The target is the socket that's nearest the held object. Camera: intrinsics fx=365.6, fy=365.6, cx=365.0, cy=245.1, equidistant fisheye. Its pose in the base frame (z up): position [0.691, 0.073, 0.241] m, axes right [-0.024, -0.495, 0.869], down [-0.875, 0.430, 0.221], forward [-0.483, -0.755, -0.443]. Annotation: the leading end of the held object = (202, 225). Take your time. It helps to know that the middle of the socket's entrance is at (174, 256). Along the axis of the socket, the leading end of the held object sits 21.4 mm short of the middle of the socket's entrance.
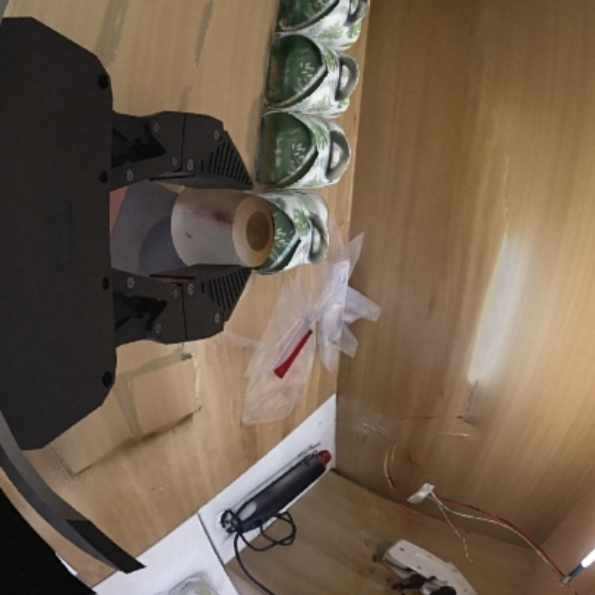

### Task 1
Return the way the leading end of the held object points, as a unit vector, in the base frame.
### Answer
[-0.11, 0.21, -0.97]

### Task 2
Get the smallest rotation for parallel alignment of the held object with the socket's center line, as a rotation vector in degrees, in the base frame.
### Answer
[-12, -7, 0]

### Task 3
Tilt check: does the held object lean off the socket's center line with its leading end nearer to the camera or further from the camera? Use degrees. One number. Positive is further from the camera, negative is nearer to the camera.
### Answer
-4.4

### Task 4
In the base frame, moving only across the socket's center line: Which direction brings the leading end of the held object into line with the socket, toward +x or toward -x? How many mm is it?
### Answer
-x, 20.9 mm

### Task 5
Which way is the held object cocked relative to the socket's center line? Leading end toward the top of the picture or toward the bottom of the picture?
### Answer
down

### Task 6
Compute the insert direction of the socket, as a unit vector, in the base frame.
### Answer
[0.00, 0.00, -1.00]

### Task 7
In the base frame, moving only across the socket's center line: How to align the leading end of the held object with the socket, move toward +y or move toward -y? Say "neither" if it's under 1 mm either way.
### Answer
+y

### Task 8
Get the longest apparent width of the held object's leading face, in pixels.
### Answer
88 px

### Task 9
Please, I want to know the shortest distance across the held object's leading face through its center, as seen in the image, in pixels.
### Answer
61 px

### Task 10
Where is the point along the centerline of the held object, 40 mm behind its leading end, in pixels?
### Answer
(254, 224)

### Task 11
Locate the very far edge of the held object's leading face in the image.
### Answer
(228, 238)

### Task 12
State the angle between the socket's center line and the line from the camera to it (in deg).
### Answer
35.9°

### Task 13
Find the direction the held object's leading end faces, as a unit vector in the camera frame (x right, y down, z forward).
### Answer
[-0.94, -0.03, 0.33]

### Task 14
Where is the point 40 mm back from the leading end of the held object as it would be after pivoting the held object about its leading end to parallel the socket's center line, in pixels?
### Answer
(246, 239)

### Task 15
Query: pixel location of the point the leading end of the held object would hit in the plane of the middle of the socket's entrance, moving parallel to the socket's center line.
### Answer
(183, 219)

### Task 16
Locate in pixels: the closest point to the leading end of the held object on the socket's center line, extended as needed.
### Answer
(193, 265)

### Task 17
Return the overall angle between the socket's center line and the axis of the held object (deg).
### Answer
13.7°
